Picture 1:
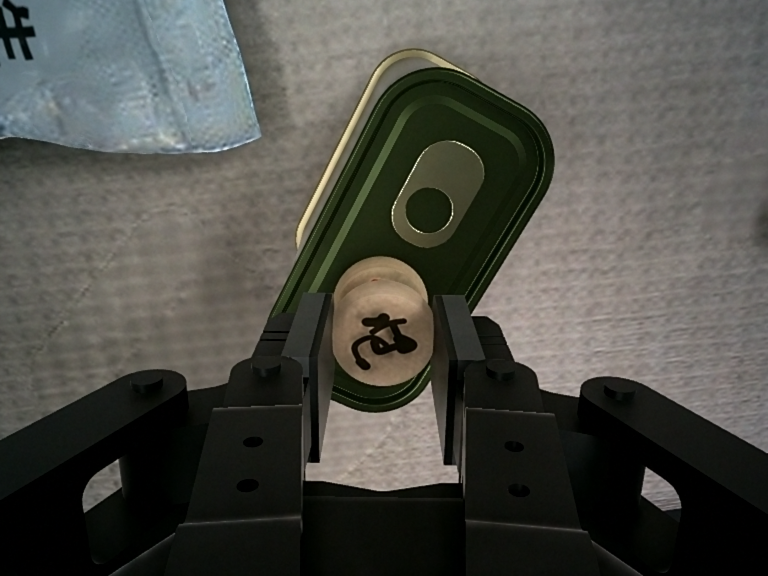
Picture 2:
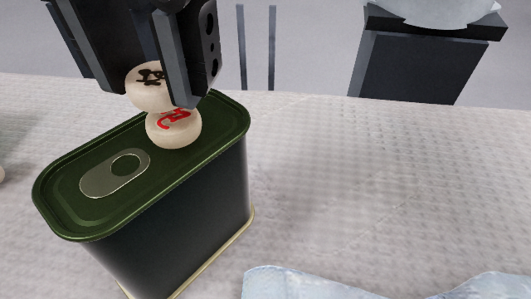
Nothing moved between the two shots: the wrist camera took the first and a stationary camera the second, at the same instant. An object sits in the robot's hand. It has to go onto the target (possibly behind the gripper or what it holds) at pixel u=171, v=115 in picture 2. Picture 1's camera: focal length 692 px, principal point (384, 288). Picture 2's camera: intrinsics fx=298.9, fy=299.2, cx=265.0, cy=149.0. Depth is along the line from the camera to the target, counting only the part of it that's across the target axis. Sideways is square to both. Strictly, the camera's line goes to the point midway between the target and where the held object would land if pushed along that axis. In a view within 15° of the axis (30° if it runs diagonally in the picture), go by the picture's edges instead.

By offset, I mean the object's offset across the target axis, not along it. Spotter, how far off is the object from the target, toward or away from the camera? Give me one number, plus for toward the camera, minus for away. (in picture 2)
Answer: +1.5 mm
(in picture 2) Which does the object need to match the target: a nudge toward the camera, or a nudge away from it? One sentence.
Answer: It needs a nudge away from the camera.
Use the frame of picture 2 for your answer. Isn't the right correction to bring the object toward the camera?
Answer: No
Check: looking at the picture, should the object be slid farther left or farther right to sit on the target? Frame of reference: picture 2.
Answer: Farther right
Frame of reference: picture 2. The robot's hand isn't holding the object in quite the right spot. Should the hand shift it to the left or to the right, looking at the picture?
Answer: It should shift it to the right.
